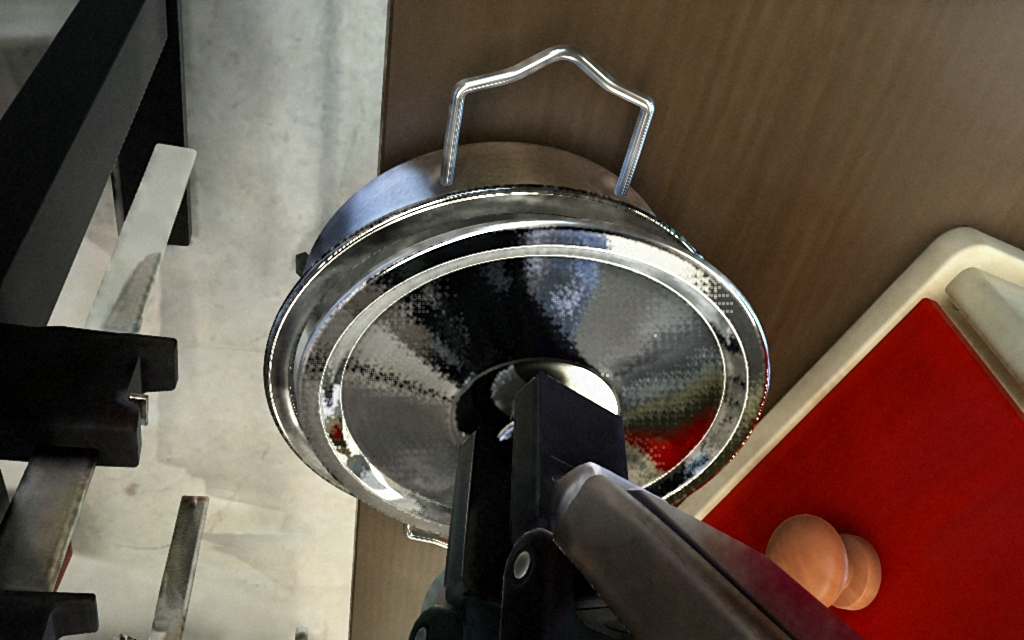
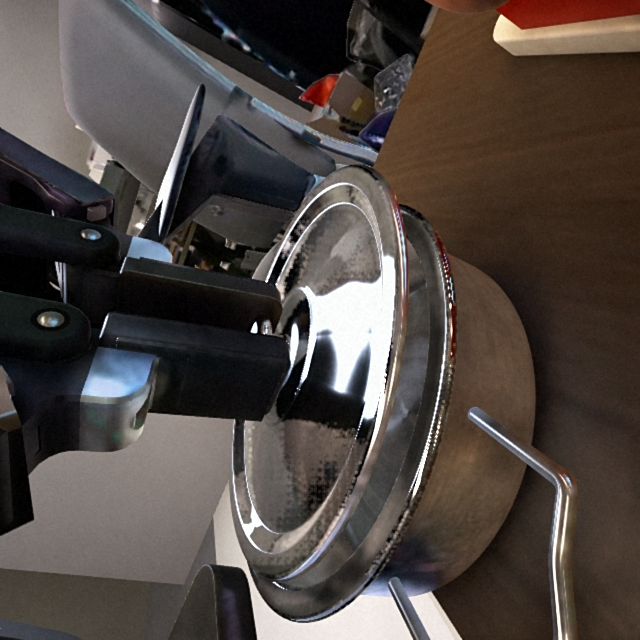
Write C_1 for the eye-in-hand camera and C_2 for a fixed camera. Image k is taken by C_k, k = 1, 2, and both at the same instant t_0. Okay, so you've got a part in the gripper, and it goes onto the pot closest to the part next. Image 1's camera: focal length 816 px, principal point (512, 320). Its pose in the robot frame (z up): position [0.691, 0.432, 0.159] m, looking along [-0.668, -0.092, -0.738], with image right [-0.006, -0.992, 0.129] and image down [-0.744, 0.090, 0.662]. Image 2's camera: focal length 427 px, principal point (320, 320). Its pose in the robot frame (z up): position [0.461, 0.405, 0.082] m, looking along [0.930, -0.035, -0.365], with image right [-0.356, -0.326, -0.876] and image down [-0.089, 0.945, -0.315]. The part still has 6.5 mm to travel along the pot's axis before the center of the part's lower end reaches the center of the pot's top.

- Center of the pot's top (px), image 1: (503, 386)
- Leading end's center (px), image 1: (533, 404)
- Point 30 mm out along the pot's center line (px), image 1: (523, 501)
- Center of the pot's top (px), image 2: (312, 385)
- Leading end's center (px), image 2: (296, 357)
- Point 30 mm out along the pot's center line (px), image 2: (198, 352)
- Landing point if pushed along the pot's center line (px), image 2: (318, 364)
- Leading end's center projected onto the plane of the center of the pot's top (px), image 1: (529, 382)
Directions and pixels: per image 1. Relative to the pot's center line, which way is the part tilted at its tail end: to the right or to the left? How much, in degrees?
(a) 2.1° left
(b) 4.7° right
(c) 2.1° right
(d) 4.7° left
d
